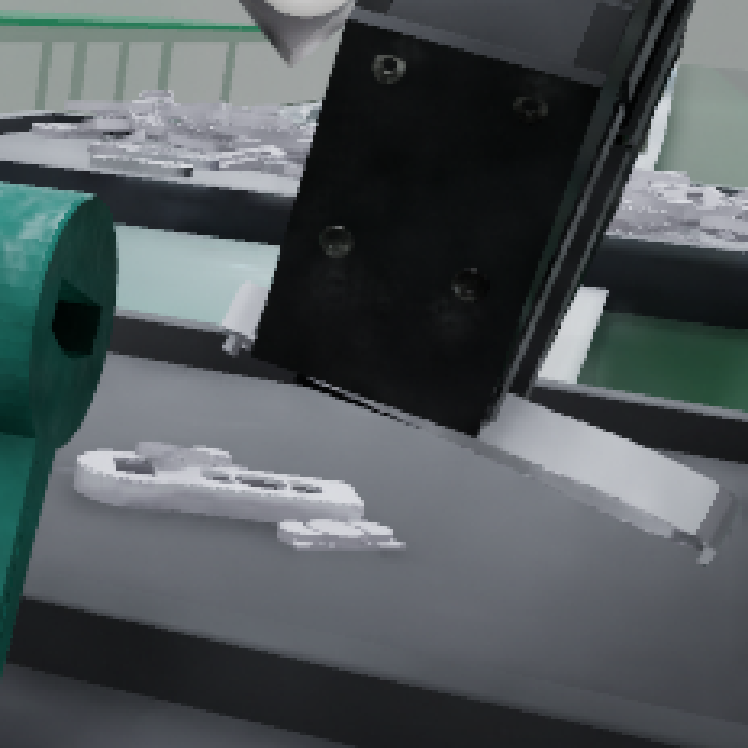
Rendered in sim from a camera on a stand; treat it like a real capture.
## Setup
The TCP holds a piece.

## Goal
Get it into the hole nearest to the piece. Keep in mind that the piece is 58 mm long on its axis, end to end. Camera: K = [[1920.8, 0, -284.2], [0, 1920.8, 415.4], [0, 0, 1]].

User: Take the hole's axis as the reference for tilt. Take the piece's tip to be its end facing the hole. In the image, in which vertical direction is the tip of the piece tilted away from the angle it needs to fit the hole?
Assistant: Up
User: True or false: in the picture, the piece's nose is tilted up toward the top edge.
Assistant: True
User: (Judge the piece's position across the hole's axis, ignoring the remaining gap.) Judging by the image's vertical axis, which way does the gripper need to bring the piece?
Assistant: Down
